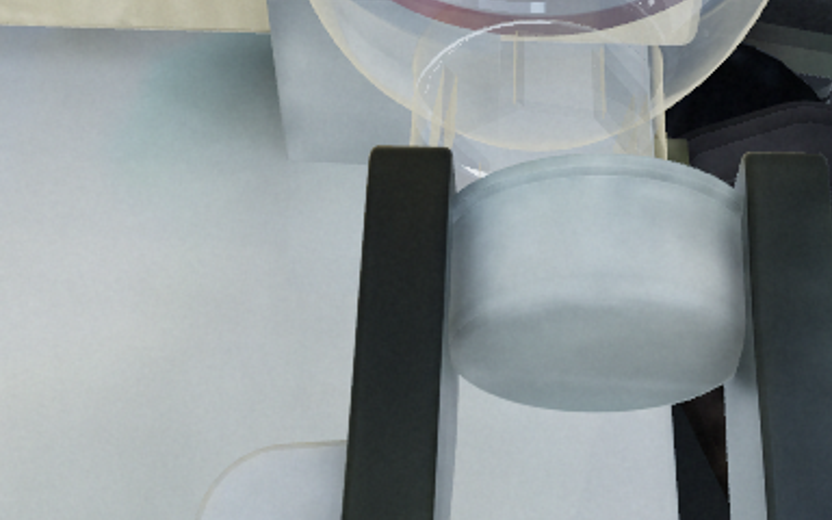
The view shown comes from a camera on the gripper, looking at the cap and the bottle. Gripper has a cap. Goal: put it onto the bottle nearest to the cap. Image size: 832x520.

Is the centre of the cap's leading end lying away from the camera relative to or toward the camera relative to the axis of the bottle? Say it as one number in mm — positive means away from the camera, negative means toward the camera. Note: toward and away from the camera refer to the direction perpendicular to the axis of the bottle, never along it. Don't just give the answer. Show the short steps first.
Leading end at (595, 234), bottle at (538, 175)
Gap along the axis ≈ 10.0 mm
Pushed straight on, it lands at (593, 151)
Its miss has a component of 23.6 px toward the camera
Scale that way ≈ 6.75 px/mm
Offset = 23.6 / 6.75 = 3.5 mm
Answer: -3.5
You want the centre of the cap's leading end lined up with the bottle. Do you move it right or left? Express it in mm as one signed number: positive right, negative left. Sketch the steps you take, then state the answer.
Leading end at (595, 234), bottle at (538, 175)
Gap along the axis ≈ 10.0 mm
Pushed straight on, it lands at (593, 151)
Its miss has a component of 55.1 px right
Scale that way ≈ 10.39 px/mm
Offset = 55.1 / 10.39 = 5.3 mm
Answer: -5.3
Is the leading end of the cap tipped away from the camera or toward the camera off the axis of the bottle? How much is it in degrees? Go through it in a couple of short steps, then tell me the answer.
If it were straight, the cap would be seen about 52° from end-on
It's seen about 62° from end-on
Its tail end leans 62 - 52 = 10° away from the camera, so its leading end points toward the camera
Answer: 10° toward
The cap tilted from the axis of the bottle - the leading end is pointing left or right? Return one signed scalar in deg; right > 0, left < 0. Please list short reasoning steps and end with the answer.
Leading end at (595, 234)
10 mm back along its center line: (597, 335)
If it were straight, that would be at (598, 325)
The difference has a component of 1.3 px left
At about 11.5 px/mm, that's 1.3 / 11.5 = 0.1 mm
Its tail end leans asin(0.1 / 10) = 1° that way, so its leading end points right
Answer: 1
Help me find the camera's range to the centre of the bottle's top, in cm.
14.6 cm
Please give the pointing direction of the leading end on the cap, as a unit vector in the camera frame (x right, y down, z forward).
[0.01, -0.85, 0.53]
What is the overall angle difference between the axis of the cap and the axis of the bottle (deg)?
10
